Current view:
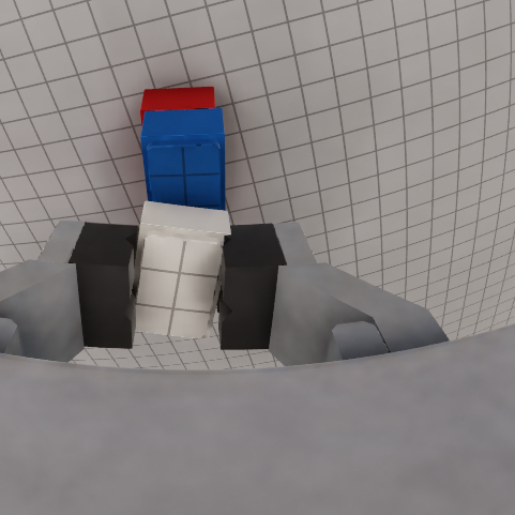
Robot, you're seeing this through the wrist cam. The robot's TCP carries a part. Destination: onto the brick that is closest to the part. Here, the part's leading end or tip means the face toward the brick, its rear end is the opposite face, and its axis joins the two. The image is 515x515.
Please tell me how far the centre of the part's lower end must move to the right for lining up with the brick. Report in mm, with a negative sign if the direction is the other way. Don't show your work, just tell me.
1.9
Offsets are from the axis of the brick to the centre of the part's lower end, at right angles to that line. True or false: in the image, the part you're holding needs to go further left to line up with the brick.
False
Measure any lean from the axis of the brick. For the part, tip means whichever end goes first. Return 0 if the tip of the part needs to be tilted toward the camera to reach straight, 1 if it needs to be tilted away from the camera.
0
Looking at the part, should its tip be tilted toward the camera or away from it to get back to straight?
toward
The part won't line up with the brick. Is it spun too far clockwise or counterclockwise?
It's spun 11° too far clockwise.
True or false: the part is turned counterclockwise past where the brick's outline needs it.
False
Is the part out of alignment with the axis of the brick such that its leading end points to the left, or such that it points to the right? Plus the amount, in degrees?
0°
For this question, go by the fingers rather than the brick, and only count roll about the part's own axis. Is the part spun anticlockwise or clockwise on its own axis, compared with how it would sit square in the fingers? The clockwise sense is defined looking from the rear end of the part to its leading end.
Clockwise
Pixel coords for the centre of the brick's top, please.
(188, 235)
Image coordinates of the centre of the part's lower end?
(177, 259)
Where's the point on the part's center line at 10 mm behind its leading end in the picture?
(176, 286)
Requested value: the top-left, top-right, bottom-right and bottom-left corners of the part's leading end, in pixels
(144, 200), (228, 210), (207, 310), (131, 300)
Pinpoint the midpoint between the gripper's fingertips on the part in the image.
(178, 253)
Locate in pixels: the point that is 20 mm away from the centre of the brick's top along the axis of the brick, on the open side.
(186, 310)
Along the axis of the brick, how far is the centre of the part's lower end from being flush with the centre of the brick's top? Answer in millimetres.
7.4 mm
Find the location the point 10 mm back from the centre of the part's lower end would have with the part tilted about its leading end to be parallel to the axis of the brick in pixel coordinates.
(175, 297)
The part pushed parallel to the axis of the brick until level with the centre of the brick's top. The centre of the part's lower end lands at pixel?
(179, 233)
